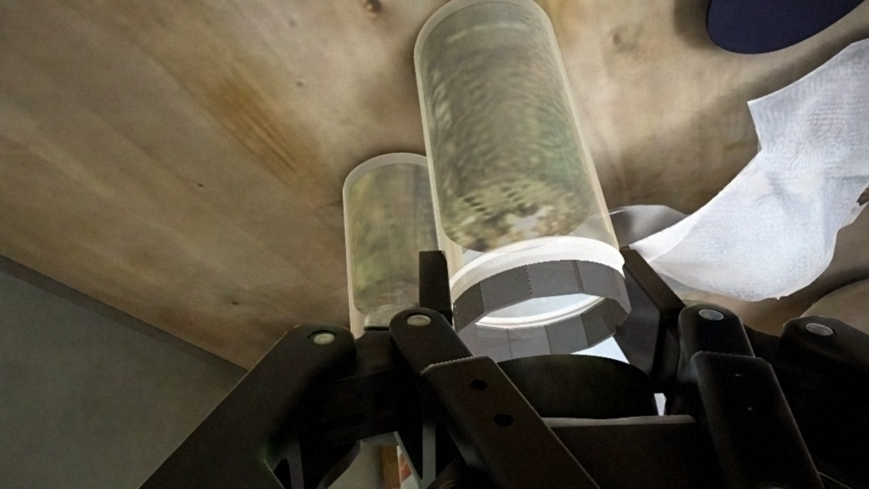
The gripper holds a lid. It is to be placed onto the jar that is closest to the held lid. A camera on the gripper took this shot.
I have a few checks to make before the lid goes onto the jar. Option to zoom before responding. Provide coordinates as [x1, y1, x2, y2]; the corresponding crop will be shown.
[380, 139, 730, 489]
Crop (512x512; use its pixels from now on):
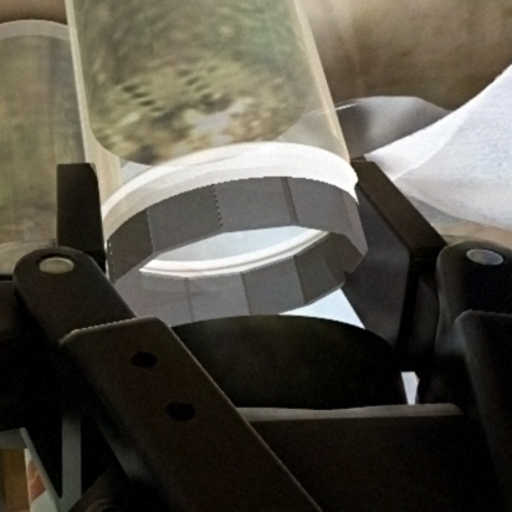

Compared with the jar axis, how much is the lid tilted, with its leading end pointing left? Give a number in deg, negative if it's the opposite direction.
-5

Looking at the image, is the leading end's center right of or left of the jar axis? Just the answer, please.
Left

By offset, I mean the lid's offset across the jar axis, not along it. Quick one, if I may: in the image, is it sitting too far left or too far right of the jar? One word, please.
left

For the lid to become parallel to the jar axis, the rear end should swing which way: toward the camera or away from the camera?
Away

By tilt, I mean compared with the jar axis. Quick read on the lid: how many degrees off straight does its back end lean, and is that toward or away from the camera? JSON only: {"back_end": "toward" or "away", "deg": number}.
{"back_end": "toward", "deg": 5}

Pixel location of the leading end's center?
(237, 380)

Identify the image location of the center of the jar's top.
(239, 282)

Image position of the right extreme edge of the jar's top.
(369, 256)

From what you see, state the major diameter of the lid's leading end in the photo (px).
317 px

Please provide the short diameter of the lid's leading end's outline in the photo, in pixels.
115 px

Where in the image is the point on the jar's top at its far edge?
(247, 323)

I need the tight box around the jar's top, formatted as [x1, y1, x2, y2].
[113, 223, 367, 329]

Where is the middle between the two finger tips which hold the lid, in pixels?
(209, 206)

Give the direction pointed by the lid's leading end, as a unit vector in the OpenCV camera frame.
[-0.03, -0.82, 0.57]

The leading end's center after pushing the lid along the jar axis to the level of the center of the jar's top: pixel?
(217, 286)
